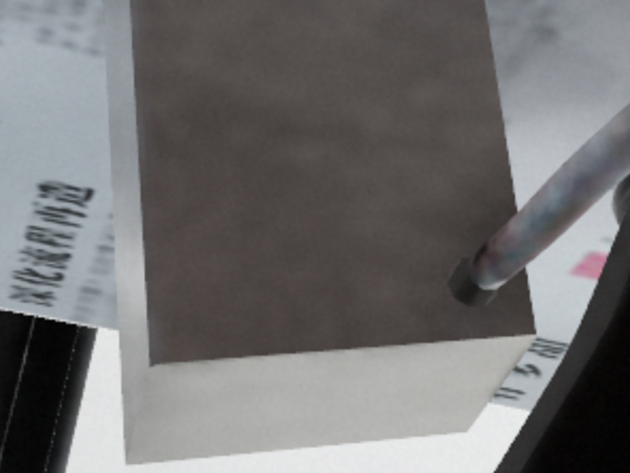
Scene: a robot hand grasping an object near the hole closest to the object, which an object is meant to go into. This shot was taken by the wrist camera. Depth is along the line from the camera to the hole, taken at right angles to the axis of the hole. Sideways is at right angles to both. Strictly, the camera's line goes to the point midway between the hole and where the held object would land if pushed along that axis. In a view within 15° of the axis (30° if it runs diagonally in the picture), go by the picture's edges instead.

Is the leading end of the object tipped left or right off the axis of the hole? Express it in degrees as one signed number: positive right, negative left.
-7

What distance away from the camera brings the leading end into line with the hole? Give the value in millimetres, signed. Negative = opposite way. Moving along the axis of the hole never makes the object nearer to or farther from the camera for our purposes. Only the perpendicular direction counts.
0.8
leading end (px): x=487, y=269
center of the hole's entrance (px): x=473, y=281
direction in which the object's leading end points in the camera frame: [-0.44, 0.43, 0.79]
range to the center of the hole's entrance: 21.0 cm
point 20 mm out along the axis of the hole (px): x=517, y=210
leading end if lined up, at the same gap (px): x=486, y=261
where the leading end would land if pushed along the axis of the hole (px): x=475, y=289
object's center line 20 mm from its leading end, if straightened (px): x=533, y=194
